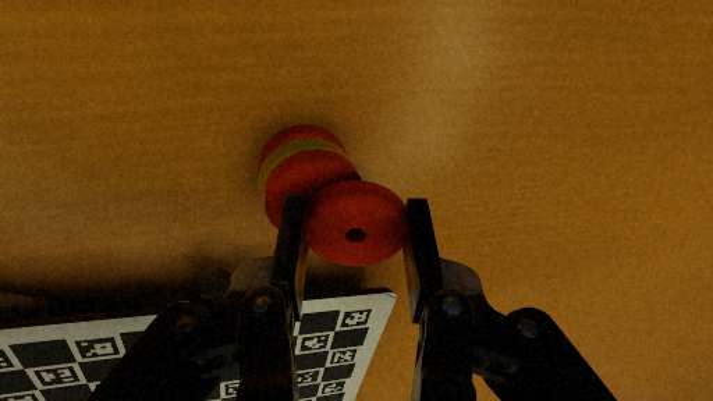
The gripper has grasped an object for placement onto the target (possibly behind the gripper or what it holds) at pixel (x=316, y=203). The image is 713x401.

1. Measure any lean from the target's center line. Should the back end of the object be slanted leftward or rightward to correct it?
It should be slanted rightward.
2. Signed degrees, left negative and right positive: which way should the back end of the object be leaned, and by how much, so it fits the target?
+16°
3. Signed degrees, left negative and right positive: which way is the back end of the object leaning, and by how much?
-16°
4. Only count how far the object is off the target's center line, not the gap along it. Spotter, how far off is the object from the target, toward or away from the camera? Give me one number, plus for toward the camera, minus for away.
-6 mm
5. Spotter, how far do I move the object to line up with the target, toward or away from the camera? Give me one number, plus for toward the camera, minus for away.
+6 mm
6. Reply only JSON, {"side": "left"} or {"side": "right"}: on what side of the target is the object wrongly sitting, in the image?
{"side": "right"}
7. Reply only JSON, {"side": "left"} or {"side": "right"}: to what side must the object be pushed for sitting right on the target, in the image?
{"side": "left"}
